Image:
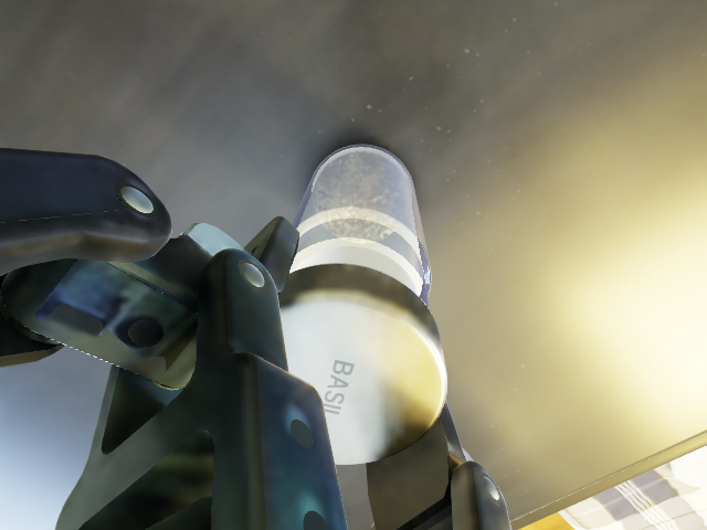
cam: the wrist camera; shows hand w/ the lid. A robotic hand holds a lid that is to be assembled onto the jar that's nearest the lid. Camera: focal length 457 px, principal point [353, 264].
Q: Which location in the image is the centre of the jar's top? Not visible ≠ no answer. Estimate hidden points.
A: [352, 284]
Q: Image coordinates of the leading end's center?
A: [341, 348]
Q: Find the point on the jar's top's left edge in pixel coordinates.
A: [275, 276]
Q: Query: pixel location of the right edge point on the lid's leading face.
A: [438, 360]
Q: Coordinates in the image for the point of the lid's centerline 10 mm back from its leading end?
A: [337, 378]
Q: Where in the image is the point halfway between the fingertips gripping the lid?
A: [337, 310]
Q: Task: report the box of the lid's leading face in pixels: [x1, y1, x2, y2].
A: [244, 262, 440, 420]
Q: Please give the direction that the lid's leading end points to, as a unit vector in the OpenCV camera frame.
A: [0.05, -0.46, 0.89]
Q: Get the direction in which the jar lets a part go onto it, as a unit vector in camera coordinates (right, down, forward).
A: [0.05, -0.47, 0.88]
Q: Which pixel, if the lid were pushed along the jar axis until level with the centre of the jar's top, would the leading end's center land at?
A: [348, 291]
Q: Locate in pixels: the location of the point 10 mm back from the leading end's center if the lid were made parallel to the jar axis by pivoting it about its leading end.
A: [337, 379]
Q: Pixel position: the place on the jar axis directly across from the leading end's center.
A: [345, 342]
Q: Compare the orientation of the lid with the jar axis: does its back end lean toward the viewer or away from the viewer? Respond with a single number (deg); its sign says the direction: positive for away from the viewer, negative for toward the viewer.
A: -1
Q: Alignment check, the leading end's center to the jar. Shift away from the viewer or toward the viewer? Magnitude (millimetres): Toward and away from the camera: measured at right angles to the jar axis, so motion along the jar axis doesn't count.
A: 2.1 mm toward
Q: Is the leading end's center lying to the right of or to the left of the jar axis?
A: Left
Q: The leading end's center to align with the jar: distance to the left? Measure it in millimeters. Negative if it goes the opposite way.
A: -0.8
